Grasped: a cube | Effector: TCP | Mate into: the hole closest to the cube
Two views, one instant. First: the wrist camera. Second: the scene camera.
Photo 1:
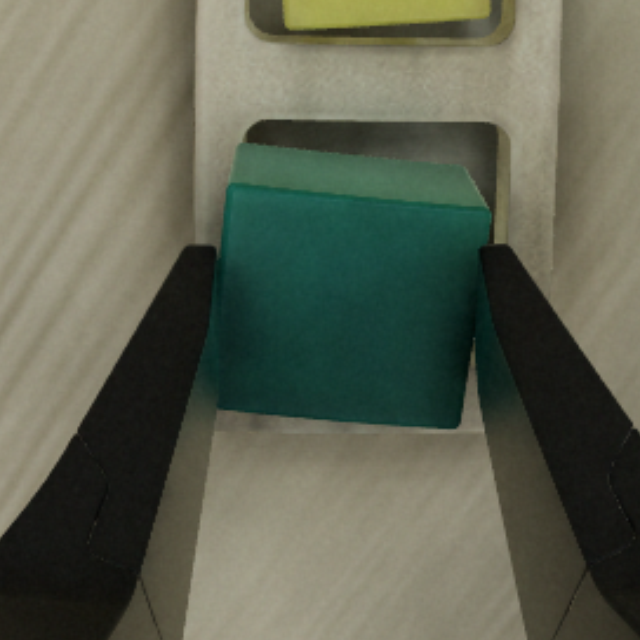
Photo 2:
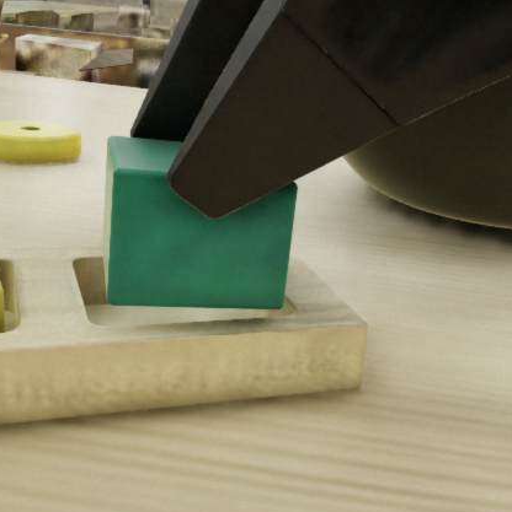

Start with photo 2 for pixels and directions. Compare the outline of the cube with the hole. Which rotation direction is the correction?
Counterclockwise
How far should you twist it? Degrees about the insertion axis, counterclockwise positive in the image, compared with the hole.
+5
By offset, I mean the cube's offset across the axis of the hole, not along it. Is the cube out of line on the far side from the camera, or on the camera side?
On the camera side, 5 mm.
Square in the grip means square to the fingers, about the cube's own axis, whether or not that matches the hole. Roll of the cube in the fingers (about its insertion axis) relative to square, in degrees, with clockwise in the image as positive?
6°
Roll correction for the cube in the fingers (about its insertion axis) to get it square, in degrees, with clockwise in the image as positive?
-6°
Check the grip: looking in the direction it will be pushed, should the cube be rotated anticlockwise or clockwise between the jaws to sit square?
It should be rotated anticlockwise between the jaws.
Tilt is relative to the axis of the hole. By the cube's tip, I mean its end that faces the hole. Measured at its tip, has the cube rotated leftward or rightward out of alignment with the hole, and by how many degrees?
Leftward, 3°
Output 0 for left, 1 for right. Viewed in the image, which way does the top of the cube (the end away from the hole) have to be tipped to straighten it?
0
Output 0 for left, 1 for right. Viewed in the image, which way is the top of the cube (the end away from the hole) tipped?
1
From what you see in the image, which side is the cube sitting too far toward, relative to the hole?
The right
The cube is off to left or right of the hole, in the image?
Right
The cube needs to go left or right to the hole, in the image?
Left
